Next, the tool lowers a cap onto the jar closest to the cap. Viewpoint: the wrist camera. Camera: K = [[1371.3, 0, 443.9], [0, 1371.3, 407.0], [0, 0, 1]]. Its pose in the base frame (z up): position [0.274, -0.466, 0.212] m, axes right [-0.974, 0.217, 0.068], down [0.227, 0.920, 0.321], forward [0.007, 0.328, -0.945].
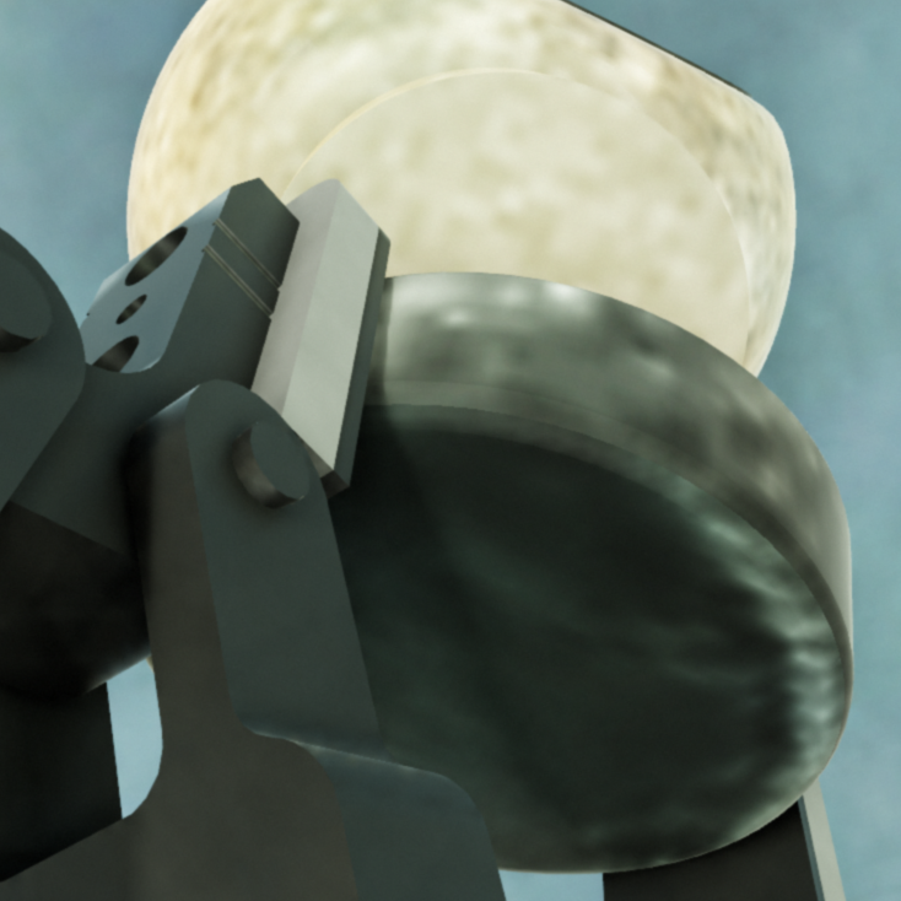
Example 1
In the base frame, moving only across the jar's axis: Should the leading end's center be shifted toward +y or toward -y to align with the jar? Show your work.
Move to the right ≈ 6.3 mm, along [-1.00, -0.08, 0.00]
Move further from the camera ≈ -14.4 mm, along [-0.08, 1.00, 0.00]
y: 6.3 × -0.08 + -14.4 × 1.0 = -14.9 mm
So: -y

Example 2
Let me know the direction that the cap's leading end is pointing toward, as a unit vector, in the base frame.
[-0.34, -0.32, -0.89]

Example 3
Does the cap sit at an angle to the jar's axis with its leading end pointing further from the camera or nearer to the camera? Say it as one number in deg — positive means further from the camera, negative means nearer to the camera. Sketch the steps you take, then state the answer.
Leading end at (502, 544)
10 mm back along its center line: (483, 623)
If it were straight, that would be at (513, 590)
The difference has a component of 28.6 px further from the camera
At about 9.91 px/mm, that's 28.6 / 9.91 = 2.9 mm
Its rear end leans asin(2.9 / 10) = 17° that way, so its leading end points nearer to the camera
So: -17

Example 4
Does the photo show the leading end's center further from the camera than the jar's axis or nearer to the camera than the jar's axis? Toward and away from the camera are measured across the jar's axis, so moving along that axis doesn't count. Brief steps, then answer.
Leading end at (502, 544), jar at (500, 331)
Gap along the axis ≈ 20.3 mm
Pushed straight on, it lands at (482, 467)
Its miss has a component of 124.9 px further from the camera
Scale that way ≈ 8.68 px/mm
Offset = 124.9 / 8.68 = 14.4 mm
So: Further

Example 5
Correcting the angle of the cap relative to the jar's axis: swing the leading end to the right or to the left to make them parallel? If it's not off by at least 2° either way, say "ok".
Left

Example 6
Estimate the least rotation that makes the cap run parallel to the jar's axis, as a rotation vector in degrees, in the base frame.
[19, -20, 0]

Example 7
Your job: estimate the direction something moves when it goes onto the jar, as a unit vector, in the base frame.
[0.00, 0.00, -1.00]
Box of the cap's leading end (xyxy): [183, 271, 849, 746]
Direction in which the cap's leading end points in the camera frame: [0.20, -0.65, 0.73]
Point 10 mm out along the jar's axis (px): (510, 358)
